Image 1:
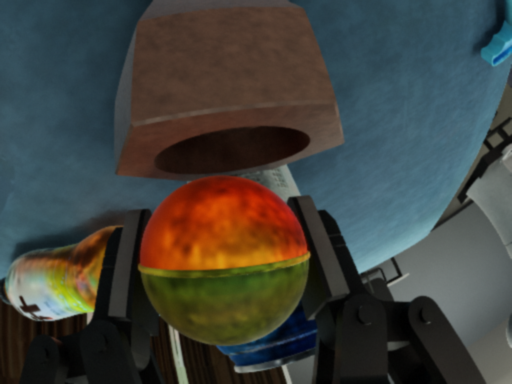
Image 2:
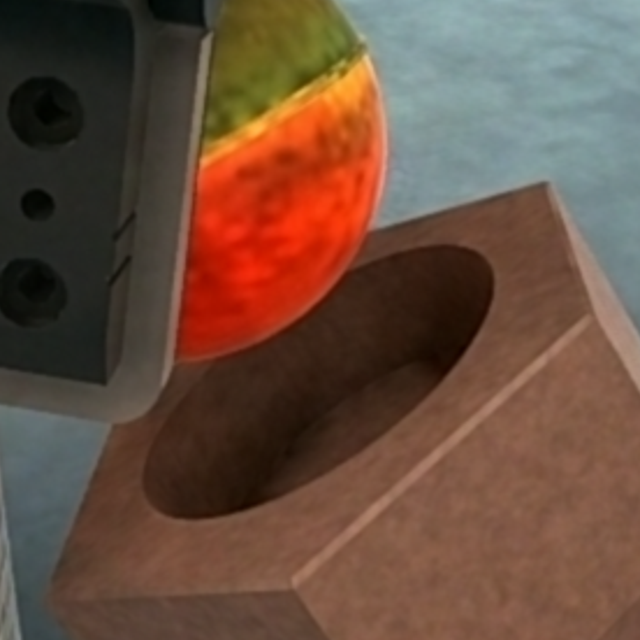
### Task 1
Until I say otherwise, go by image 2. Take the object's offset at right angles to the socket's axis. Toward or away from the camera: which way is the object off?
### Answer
Away from the camera

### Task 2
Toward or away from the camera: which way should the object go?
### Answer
Toward the camera

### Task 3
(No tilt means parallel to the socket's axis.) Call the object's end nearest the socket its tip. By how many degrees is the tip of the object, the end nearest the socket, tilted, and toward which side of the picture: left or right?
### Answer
5° to the left

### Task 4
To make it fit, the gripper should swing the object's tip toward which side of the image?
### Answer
Right

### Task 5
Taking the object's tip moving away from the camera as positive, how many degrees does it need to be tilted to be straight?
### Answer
3°

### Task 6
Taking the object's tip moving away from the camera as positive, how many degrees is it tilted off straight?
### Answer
-3°

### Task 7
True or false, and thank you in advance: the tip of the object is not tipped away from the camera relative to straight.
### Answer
True

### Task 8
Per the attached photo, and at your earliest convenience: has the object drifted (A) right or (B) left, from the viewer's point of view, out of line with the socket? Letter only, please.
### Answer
B

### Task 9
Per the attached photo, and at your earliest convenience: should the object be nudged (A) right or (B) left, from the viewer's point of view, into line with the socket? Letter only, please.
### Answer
A
